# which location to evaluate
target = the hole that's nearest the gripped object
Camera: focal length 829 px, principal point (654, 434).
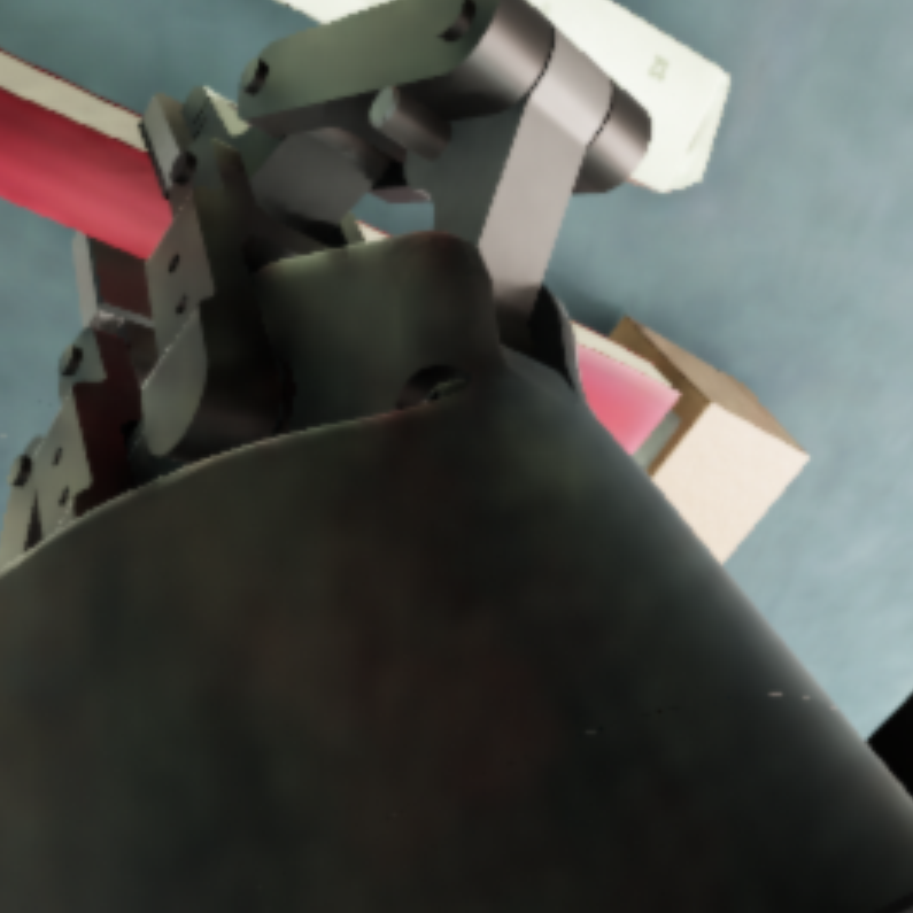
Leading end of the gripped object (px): (634, 416)
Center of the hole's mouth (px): (626, 448)
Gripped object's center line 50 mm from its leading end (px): (522, 364)
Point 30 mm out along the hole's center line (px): (561, 420)
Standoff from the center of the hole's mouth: 9.8 mm
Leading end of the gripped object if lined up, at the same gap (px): (605, 439)
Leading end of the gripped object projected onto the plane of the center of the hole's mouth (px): (654, 426)
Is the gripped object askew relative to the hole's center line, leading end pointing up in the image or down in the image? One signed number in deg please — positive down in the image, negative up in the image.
-1
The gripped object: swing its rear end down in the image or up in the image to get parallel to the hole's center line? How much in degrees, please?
Up, 1°
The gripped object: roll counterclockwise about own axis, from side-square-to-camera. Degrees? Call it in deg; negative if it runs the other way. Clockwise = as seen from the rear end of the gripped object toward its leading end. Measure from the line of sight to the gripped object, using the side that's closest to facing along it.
-19
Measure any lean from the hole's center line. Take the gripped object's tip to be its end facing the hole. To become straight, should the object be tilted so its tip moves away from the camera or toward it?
It should be tilted so its tip moves toward the camera.
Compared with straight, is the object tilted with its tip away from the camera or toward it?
It's tilted with its tip away from the camera.
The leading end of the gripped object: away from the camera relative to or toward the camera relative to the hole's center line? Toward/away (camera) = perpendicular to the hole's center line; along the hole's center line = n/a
Toward
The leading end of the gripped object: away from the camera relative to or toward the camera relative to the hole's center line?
Toward
